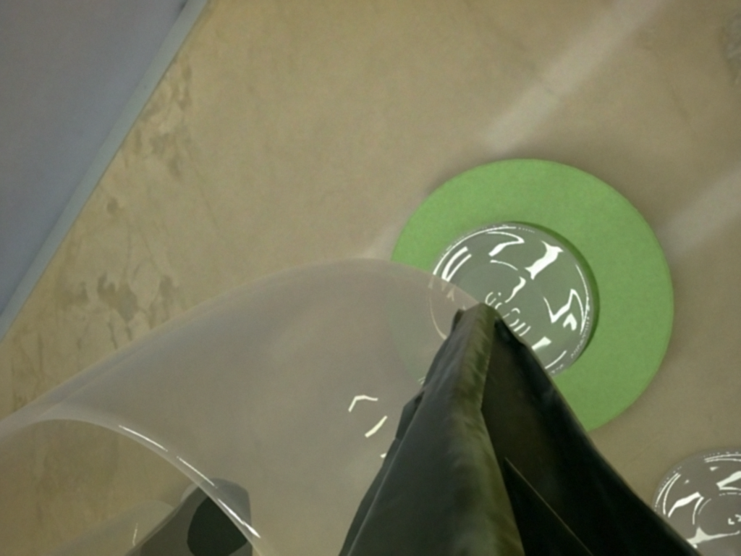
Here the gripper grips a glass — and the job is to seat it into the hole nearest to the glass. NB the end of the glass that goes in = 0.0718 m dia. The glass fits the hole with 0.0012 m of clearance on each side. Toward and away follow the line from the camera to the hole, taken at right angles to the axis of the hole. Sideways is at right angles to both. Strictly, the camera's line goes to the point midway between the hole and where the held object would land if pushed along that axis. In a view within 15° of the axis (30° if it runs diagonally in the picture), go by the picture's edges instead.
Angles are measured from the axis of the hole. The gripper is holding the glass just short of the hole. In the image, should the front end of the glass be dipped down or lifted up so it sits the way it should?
down

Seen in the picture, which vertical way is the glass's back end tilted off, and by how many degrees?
Down, 5°
